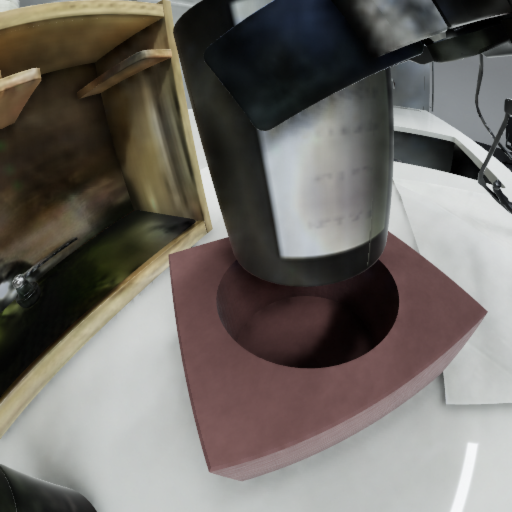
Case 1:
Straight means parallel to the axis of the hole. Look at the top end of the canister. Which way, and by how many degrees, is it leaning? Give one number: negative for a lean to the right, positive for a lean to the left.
+4°
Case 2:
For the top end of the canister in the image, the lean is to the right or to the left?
left
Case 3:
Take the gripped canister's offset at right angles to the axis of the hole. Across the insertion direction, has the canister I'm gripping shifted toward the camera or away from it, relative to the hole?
It has shifted away from the camera.
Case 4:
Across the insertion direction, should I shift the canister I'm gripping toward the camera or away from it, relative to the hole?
I should shift it toward the camera.
